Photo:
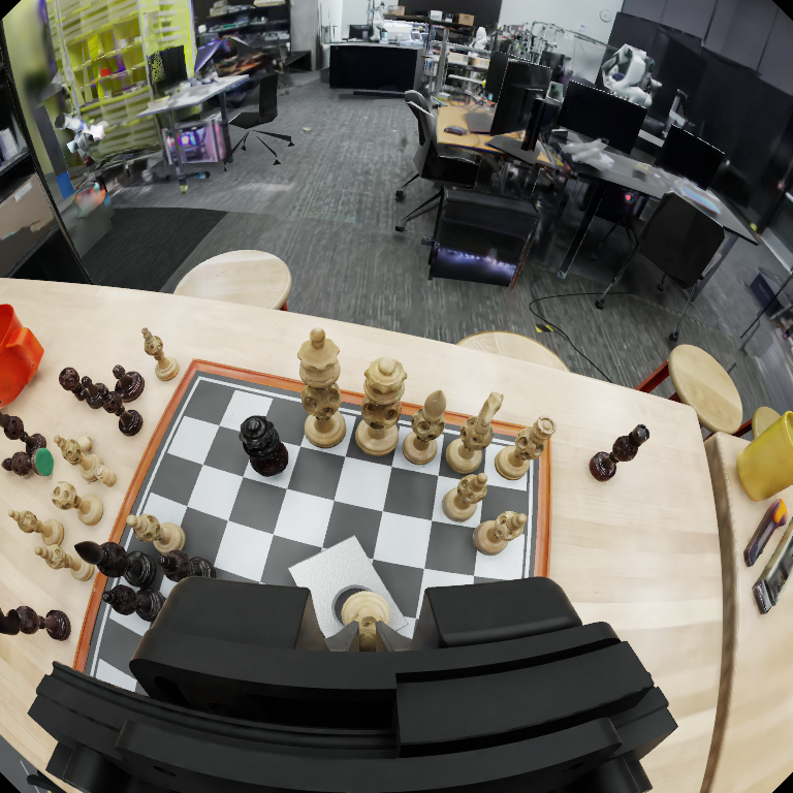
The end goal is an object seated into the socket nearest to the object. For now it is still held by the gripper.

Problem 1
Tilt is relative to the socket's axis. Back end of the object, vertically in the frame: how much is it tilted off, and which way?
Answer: 12°, down

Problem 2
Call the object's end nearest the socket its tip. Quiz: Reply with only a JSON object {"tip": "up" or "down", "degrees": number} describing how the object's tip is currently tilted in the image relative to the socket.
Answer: {"tip": "up", "degrees": 12}

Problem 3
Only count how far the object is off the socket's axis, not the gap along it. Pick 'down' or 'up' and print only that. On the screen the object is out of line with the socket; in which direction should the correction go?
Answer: up

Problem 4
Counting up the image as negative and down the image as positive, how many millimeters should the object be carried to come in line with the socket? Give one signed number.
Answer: -3.7 mm

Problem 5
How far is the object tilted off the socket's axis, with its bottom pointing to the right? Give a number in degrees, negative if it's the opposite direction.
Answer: 0

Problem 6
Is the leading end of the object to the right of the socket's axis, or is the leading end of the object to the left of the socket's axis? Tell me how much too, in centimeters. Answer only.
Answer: 0.60 cm right

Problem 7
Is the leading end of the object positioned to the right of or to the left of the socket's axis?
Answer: Right

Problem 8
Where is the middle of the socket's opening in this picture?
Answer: (355, 608)

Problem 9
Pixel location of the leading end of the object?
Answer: (366, 614)

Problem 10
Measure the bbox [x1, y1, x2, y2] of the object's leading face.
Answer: [341, 590, 390, 637]

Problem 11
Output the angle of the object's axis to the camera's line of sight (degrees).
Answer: 12

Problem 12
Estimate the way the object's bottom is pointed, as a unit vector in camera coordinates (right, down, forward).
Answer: [-0.09, 0.36, 0.93]

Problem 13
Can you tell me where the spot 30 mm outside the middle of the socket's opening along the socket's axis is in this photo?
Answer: (355, 607)

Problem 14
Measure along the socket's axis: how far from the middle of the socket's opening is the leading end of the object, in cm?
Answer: Unclear when looking along the axis: probably 0.00 to 2.10 cm. A side view would help.

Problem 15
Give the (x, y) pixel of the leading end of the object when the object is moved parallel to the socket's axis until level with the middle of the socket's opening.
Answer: (365, 614)
